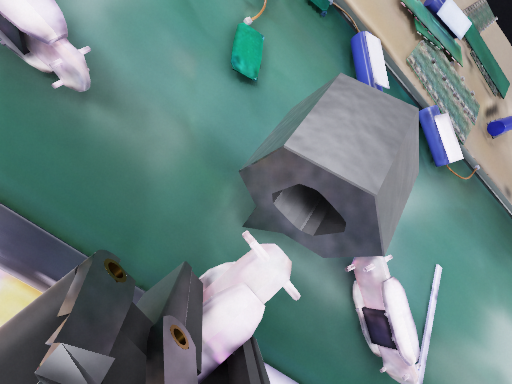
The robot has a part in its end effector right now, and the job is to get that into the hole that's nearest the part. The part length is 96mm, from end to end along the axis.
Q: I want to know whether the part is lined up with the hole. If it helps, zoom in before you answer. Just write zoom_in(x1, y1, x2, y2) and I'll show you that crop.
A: zoom_in(130, 80, 410, 360)
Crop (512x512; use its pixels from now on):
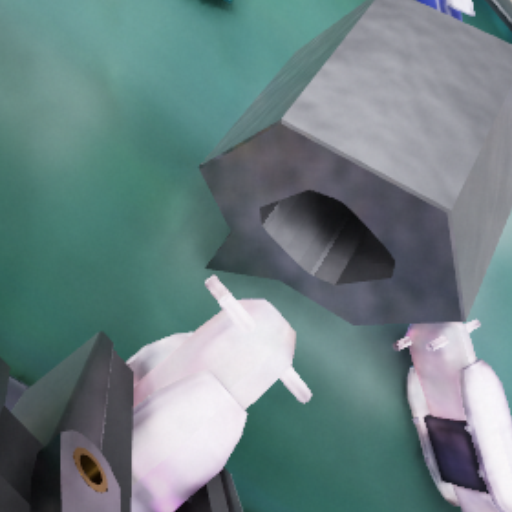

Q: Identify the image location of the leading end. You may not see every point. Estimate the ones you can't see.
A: [279, 315]

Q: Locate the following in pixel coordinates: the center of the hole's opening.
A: [323, 241]

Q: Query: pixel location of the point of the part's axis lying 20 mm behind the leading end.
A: [214, 371]

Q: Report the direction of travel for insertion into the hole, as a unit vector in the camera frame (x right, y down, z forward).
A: [0.53, -0.69, 0.49]

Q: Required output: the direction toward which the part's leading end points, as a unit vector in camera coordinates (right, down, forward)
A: [0.77, -0.63, 0.11]

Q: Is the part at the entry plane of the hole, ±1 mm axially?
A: No

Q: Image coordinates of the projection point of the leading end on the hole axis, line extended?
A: [277, 314]

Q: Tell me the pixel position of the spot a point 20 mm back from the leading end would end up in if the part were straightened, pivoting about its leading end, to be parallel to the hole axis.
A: [235, 388]

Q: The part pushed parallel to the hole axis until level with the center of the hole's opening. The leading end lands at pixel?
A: [325, 242]

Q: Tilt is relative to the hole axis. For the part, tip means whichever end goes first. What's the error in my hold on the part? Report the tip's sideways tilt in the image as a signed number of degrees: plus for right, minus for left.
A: 17°

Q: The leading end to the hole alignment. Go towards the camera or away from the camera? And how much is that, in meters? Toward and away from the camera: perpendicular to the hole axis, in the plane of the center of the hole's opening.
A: 0.000 m

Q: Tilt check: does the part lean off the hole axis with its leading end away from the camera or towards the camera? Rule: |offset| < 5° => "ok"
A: Towards

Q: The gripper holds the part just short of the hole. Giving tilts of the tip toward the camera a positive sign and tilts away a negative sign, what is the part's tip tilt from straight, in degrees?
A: +20°

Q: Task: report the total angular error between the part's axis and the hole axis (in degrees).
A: 26
